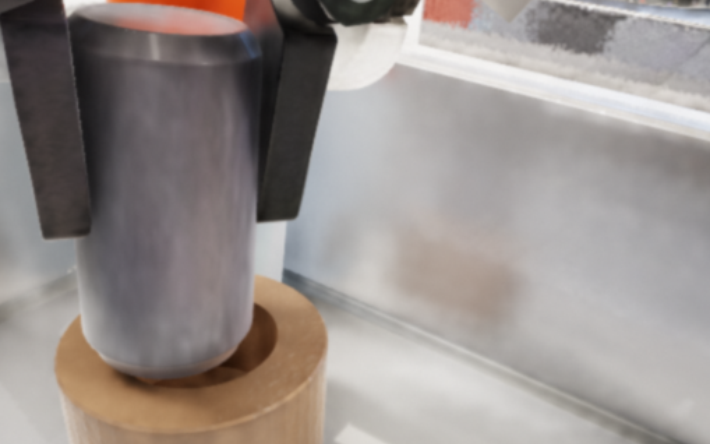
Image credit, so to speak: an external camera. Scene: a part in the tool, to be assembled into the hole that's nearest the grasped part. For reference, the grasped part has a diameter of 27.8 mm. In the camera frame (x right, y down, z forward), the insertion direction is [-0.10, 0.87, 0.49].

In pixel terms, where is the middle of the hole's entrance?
(198, 335)
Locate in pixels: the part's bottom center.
(171, 336)
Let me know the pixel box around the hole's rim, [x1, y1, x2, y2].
[113, 292, 277, 388]
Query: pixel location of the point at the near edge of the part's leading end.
(173, 381)
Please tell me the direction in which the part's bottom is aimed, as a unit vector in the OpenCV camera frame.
[-0.15, 0.88, 0.44]
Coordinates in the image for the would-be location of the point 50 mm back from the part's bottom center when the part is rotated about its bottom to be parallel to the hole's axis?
(144, 50)
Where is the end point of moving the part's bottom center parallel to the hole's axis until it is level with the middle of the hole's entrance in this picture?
(171, 345)
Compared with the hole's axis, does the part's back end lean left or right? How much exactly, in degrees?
Right, 3.2 degrees
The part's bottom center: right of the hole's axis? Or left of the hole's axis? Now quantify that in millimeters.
Left, 4.7 mm
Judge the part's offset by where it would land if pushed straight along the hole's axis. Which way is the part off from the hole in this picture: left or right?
left
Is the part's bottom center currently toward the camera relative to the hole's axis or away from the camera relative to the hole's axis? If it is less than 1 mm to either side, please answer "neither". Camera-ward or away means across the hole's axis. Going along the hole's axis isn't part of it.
Toward
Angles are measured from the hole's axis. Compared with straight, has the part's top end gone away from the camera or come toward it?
Away
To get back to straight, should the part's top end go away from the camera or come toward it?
Toward
